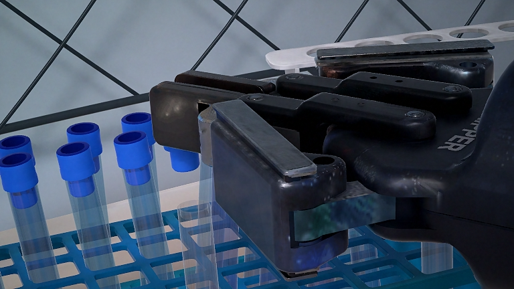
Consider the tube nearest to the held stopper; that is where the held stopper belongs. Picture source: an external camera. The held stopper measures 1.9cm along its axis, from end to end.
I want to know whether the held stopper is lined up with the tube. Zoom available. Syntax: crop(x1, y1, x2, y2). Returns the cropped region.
crop(140, 150, 240, 250)
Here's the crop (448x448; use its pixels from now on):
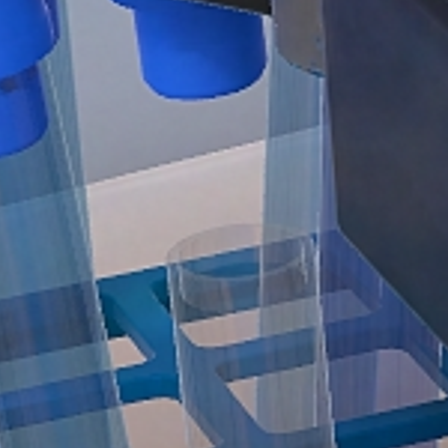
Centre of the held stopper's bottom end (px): [206, 79]
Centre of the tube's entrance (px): [240, 252]
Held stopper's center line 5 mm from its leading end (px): [198, 20]
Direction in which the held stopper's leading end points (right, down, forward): [0.11, 0.93, 0.34]
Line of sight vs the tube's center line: 67°
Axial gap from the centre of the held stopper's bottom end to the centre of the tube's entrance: 12.6 mm
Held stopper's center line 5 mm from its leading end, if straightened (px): [200, 20]
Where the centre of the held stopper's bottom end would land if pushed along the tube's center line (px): [222, 226]
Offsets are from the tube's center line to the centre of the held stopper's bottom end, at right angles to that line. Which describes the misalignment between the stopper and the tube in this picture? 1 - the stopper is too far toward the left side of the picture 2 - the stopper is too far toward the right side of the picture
1
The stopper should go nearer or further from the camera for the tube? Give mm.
Nearer, 5.7 mm.
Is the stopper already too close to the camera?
No
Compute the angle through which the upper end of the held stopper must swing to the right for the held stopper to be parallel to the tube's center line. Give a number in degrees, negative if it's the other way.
2
